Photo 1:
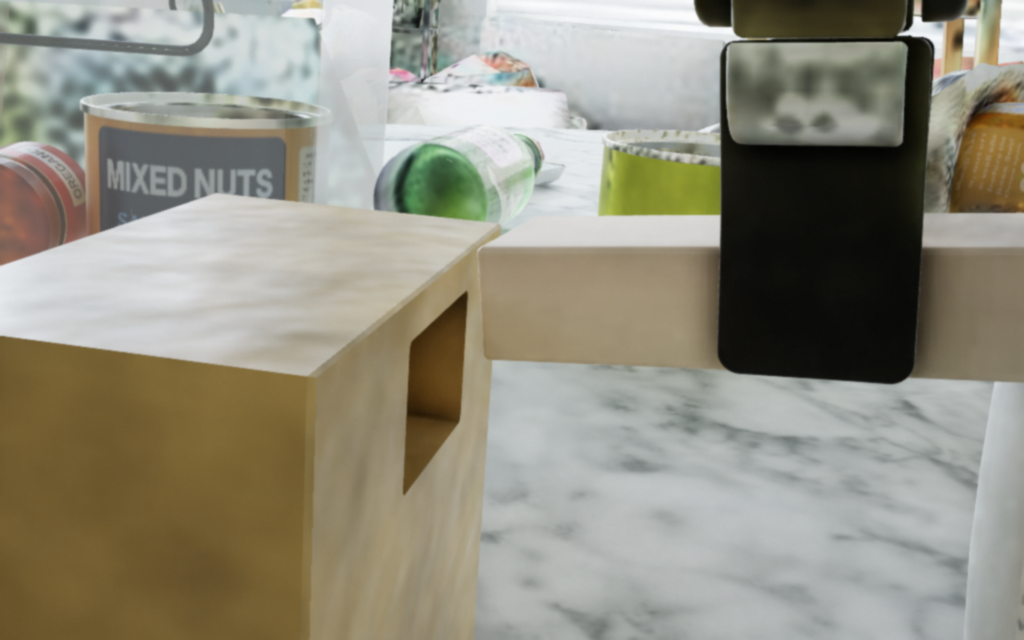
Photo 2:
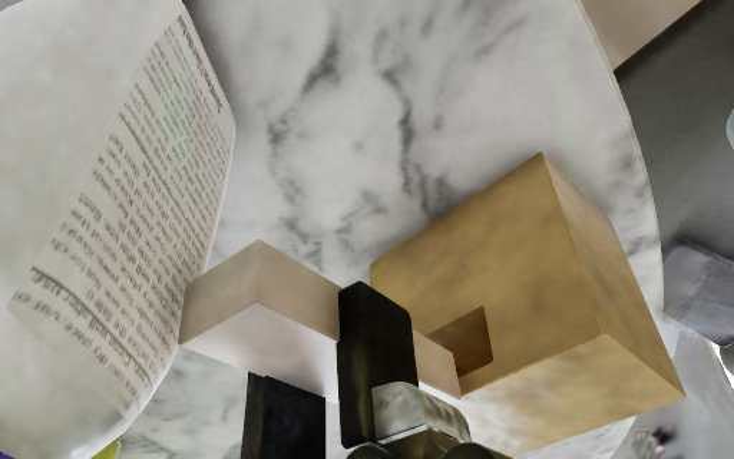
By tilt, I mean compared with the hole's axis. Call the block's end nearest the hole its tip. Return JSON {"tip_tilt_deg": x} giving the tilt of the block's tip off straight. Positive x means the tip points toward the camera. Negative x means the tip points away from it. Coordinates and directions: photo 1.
{"tip_tilt_deg": -8}

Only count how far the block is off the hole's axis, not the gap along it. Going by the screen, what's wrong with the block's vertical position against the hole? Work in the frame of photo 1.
It's high

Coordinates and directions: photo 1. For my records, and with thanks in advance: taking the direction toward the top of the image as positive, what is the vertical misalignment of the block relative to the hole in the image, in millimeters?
+15 mm

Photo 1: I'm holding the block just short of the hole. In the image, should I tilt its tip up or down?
Up

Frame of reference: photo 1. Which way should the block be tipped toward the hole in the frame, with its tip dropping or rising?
rising

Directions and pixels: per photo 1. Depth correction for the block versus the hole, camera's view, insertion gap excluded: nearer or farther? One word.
nearer

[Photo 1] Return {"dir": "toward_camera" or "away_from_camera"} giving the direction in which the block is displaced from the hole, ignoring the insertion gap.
{"dir": "away_from_camera"}
